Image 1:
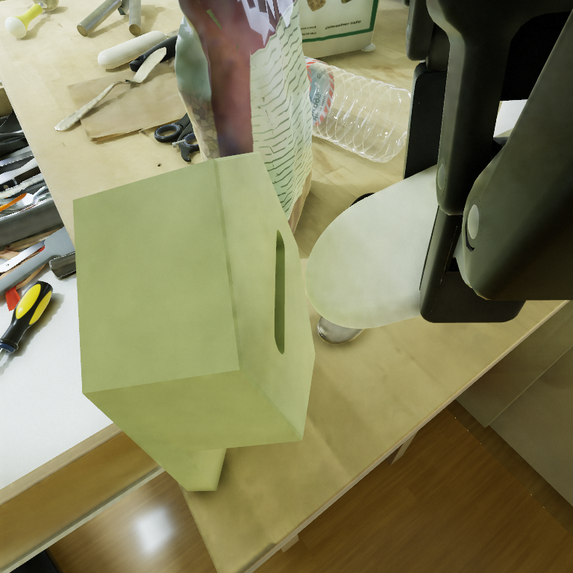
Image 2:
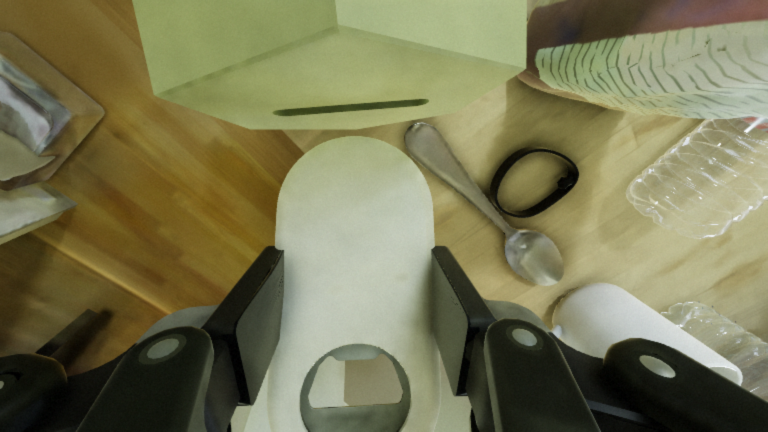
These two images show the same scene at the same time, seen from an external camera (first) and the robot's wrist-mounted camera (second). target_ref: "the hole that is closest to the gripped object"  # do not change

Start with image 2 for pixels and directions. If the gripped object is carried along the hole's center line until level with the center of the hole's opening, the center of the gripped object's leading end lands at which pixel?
(353, 108)
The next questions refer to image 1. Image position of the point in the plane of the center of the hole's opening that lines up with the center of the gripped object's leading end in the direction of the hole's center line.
(280, 285)
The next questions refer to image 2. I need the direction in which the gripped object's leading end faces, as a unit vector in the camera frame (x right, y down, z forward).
[-0.02, -0.98, 0.18]
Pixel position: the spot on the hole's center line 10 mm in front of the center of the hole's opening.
(355, 138)
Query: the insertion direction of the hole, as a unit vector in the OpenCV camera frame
[-0.09, -0.98, -0.18]
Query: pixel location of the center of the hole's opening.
(352, 107)
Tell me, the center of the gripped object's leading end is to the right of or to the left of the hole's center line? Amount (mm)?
Right, 0.5 mm
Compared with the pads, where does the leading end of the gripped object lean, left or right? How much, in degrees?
Left, 1 degree
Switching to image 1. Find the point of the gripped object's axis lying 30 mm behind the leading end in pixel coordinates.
(389, 247)
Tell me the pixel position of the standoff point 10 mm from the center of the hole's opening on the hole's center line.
(308, 279)
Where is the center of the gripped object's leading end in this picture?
(307, 279)
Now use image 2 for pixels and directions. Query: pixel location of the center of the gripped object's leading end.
(357, 137)
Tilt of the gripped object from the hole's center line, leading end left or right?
Right
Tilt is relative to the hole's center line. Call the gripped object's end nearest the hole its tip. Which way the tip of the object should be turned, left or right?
It should be turned to the left.
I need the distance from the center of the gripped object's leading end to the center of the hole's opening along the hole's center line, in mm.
9.7 mm
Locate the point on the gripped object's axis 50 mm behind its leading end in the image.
(356, 288)
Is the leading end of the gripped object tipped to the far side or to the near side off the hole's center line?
Far side
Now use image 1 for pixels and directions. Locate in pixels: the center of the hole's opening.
(280, 285)
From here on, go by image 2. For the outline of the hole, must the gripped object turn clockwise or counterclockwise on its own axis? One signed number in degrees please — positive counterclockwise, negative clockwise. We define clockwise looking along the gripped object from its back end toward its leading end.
1
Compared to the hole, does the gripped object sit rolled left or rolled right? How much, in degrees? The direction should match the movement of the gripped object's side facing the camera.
Right, 1 degree
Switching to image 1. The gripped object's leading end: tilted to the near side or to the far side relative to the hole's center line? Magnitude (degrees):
Far side, 19 degrees
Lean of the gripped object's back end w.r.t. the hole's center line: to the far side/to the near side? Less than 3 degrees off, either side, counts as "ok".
Near side
